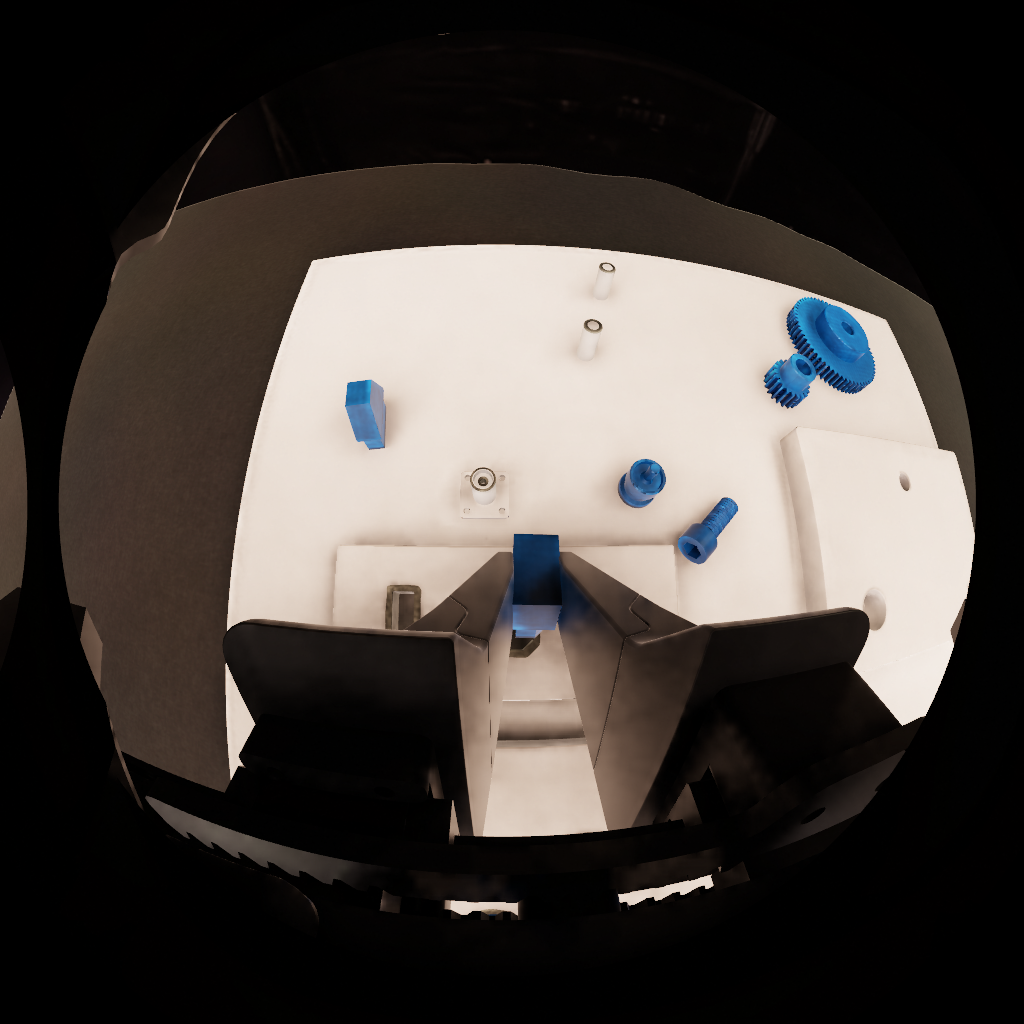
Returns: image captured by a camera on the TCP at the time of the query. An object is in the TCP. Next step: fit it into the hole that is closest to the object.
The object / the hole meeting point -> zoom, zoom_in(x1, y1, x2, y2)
zoom_in(460, 540, 620, 700)
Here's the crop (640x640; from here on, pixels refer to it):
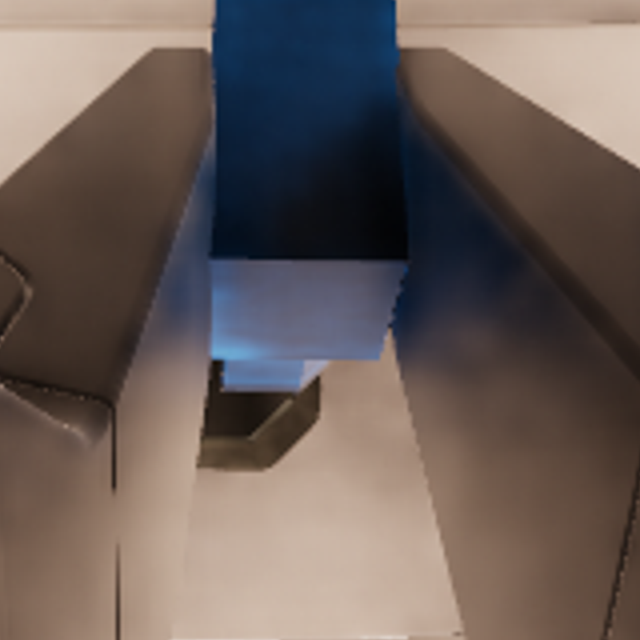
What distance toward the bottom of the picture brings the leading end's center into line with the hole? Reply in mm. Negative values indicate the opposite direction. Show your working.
Leading end at [282, 285], hole at [233, 327]
Gap along the axis ≈ 6.6 mm
Pushed straight in, it lands at [277, 290]
Its miss has a component of 37.4 px toward the top of the picture
Scale that way ≈ 12.48 px/mm
Offset = 37.4 / 12.48 = 3.0 mm
=> 3.0
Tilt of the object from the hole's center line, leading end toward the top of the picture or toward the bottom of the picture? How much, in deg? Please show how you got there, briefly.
Leading end at [282, 285]
20 mm back along its center line: [300, 154]
If it were straight, that would be at [304, 269]
The difference has a component of 117.2 px toward the top of the picture
At about 15.31 px/mm, that's 117.2 / 15.31 = 7.7 mm
Its back end leans asin(7.7 / 20) = 23° that way, so its leading end points toward the bottom of the picture
=> 23° down
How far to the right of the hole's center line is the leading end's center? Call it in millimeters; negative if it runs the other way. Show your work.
Leading end at [282, 285], hole at [233, 327]
Gap along the axis ≈ 6.6 mm
Pushed straight in, it lands at [277, 290]
Its miss has a component of 44.4 px to the right
Scale that way ≈ 12.61 px/mm
Offset = 44.4 / 12.61 = 3.5 mm
=> 3.5
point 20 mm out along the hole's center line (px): [244, 319]
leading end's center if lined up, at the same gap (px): [236, 325]
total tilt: 23°
